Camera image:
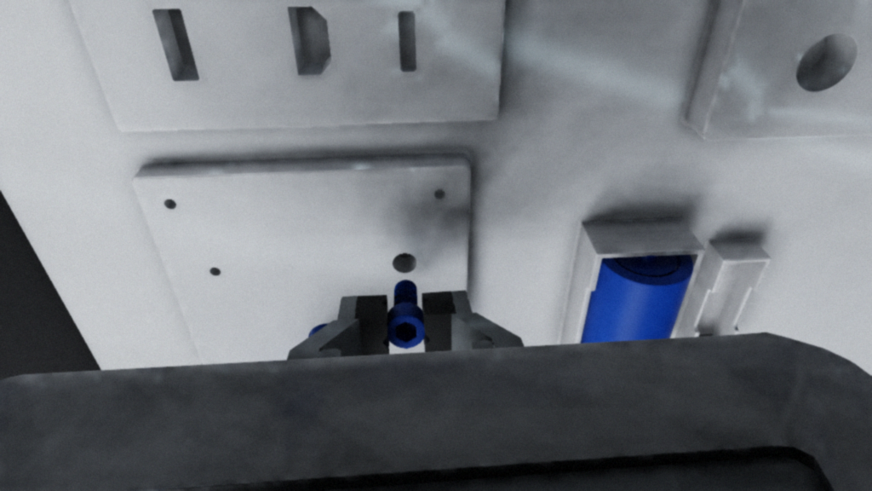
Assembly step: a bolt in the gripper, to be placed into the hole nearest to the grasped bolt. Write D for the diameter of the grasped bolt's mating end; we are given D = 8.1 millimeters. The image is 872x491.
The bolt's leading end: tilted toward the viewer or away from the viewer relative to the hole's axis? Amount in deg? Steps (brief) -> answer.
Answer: If it were straight, the bolt would be seen about 41° from end-on
It's seen about 29° from end-on
Its tail end leans 41 - 29 = 12° toward the viewer, so its leading end points away from the viewer
Final answer: 12° away

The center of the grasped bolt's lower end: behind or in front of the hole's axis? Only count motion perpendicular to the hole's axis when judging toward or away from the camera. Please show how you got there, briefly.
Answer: Leading end at (405, 289), hole at (404, 263)
Gap along the axis ≈ 9.4 mm
Pushed straight in, it lands at (405, 272)
Its miss has a component of 9.2 px away from the viewer
Scale that way ≈ 2.1 px/mm
Offset = 9.2 / 2.1 = 4.4 mm
Final answer: Behind

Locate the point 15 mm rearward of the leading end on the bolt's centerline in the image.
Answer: (405, 310)

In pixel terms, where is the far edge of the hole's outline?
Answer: (405, 272)

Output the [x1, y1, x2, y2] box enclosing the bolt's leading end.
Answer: [394, 279, 416, 298]

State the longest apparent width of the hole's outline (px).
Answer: 24

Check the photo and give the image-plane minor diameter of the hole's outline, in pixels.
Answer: 19

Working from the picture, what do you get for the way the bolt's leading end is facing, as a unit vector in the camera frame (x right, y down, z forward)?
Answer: [-0.06, -0.41, 0.91]
